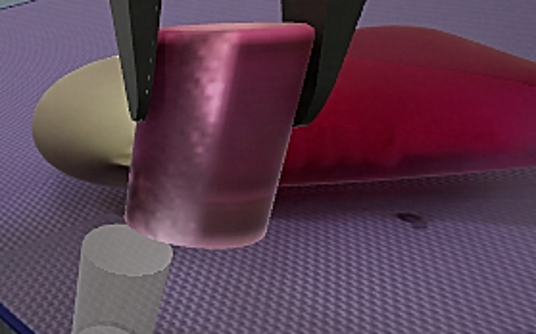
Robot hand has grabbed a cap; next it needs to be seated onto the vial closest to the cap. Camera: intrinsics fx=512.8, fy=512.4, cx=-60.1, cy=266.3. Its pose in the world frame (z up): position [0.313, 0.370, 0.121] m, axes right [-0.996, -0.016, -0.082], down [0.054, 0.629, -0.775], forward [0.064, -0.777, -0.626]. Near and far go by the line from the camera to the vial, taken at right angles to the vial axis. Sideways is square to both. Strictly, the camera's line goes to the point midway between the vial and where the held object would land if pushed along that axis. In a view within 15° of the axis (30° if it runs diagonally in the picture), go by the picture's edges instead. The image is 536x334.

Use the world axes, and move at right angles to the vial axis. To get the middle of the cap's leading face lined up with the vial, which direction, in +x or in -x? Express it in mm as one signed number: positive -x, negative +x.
-6.7
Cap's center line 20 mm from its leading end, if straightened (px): (233, 68)
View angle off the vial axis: 54°
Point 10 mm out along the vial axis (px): (137, 188)
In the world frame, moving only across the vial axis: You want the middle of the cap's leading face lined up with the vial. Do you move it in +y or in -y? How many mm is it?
-y, 3.3 mm
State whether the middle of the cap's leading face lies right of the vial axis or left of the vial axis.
Right
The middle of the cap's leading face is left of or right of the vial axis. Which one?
Right
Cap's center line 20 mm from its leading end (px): (221, 60)
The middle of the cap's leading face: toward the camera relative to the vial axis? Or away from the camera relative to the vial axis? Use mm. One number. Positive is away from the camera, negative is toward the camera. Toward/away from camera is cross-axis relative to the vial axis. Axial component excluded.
-0.4
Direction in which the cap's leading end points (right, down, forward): [0.04, 0.90, 0.44]
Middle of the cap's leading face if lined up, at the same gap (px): (133, 212)
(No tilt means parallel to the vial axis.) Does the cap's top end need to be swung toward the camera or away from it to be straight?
The top end needs to be swung toward the camera.
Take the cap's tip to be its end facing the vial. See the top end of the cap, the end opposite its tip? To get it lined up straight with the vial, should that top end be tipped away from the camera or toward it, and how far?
Toward the camera, 13 degrees.
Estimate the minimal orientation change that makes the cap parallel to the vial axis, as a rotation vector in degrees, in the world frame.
[-13, 2, 0]
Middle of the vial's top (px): (126, 248)
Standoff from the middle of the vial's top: 6.2 mm
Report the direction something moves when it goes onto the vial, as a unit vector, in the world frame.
[0.00, 0.00, -1.00]
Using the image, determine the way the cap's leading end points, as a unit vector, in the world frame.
[0.03, 0.23, -0.97]
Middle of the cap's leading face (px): (191, 223)
